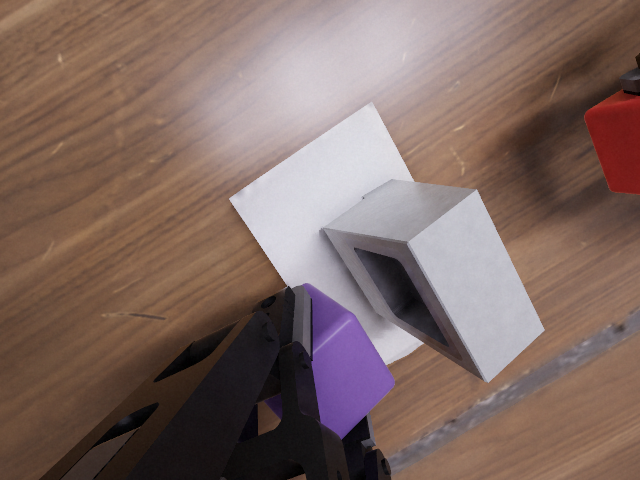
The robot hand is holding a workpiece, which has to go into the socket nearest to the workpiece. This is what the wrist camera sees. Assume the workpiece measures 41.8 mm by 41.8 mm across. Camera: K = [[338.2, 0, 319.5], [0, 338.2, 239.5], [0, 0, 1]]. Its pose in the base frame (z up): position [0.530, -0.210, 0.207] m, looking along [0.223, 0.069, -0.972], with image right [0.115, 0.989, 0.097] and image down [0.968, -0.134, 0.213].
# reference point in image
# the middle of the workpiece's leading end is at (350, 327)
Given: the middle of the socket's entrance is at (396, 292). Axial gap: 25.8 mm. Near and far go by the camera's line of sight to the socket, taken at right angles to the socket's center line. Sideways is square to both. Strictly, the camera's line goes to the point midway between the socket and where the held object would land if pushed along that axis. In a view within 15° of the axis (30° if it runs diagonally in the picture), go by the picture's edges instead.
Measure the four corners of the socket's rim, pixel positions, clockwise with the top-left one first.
(352, 246), (399, 259), (451, 349), (394, 315)
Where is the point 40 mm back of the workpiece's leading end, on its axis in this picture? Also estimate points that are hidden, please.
(275, 395)
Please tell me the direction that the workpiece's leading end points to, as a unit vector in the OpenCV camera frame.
[0.76, -0.59, 0.27]
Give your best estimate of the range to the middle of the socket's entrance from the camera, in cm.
15.5 cm
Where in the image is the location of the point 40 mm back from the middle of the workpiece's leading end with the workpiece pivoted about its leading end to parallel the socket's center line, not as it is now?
(272, 389)
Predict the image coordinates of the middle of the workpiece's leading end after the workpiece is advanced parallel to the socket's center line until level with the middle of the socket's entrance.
(395, 291)
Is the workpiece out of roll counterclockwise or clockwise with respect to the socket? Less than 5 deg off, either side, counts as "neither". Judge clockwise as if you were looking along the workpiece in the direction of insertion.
clockwise
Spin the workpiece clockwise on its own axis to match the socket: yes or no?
no
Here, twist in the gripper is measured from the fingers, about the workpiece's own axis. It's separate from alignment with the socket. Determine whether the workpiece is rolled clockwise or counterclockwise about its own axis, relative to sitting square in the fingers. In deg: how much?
clockwise, 1 deg
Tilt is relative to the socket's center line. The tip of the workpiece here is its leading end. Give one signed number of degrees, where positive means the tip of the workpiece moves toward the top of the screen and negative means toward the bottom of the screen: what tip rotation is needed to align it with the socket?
-3
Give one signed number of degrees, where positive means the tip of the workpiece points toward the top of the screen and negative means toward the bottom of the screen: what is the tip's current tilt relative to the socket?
3
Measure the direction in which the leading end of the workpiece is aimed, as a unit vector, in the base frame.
[-0.43, 0.85, -0.31]
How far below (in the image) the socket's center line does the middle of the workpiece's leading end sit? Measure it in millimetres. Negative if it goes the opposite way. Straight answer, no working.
-0.6
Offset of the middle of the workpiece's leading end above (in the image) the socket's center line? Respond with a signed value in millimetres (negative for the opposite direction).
0.6
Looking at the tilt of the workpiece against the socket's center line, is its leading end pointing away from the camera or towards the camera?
away
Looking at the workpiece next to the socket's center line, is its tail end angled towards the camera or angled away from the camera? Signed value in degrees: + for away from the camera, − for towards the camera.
-3
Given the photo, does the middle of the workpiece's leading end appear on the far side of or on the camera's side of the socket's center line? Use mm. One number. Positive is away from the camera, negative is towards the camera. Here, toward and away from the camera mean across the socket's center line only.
0.3
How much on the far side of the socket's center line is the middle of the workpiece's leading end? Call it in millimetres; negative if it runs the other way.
0.3
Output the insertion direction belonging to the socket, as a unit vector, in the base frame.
[-0.41, 0.88, -0.24]
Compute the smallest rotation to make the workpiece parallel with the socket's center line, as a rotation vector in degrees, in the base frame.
[4, 2, -1]
